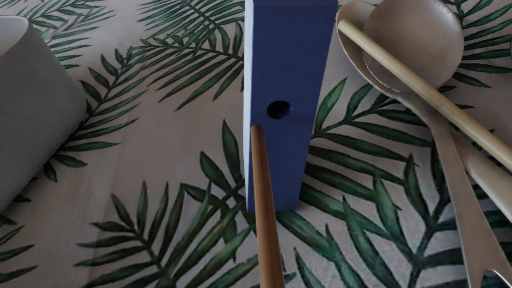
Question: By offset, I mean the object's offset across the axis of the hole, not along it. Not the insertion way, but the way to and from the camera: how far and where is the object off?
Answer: 2.3 mm too far from the camera

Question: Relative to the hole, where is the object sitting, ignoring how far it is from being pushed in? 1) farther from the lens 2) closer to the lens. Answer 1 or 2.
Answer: 1

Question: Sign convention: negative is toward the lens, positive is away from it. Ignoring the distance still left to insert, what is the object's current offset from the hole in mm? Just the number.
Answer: 2.3

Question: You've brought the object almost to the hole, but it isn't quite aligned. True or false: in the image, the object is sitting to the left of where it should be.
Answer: True

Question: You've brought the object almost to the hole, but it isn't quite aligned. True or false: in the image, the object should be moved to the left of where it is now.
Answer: False

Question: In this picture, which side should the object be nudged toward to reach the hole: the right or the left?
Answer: It should be nudged toward the right.
